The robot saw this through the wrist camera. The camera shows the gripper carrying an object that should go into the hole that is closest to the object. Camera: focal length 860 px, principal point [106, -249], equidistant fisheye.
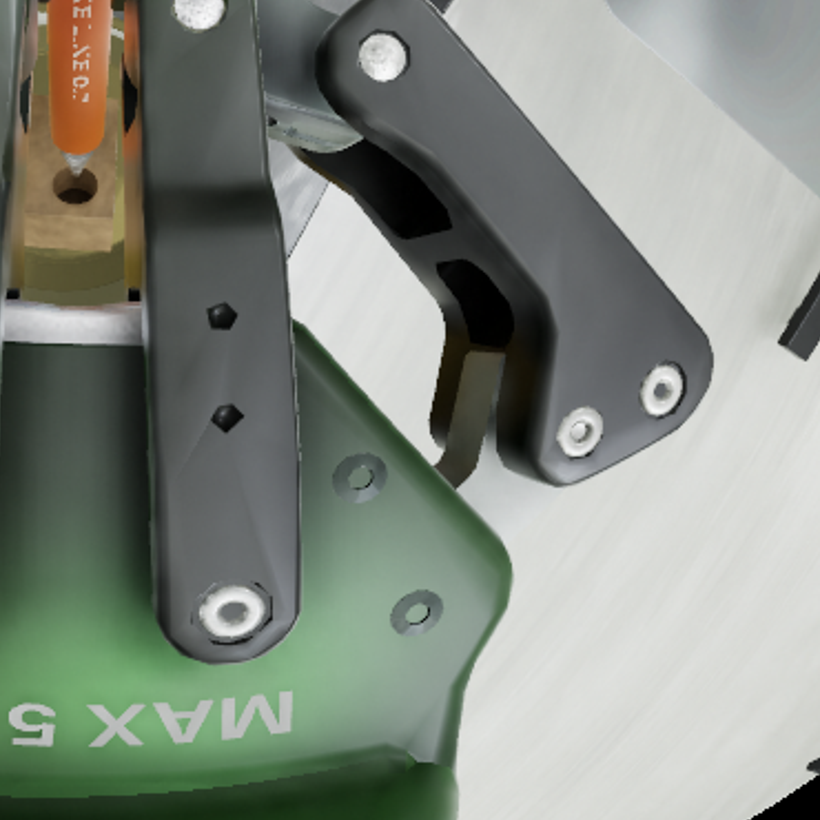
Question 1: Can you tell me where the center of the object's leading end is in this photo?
[76, 174]

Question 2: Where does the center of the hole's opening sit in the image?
[74, 185]

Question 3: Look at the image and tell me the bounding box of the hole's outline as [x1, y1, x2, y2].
[52, 166, 97, 204]

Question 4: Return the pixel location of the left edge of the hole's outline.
[51, 184]

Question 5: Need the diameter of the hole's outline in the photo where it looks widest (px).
46 px

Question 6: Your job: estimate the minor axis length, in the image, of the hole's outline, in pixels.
38 px

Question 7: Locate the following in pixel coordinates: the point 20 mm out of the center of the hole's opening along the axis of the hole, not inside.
[75, 145]

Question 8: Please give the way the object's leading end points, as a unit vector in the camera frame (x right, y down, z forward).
[-0.03, 0.81, 0.59]

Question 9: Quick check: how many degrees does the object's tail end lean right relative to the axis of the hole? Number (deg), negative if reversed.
0.3

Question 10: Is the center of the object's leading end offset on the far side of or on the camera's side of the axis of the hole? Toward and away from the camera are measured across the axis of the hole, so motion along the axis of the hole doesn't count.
Camera's side

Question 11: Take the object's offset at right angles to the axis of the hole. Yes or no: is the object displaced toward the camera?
Yes

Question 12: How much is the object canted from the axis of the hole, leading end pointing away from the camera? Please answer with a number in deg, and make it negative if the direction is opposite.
4.9
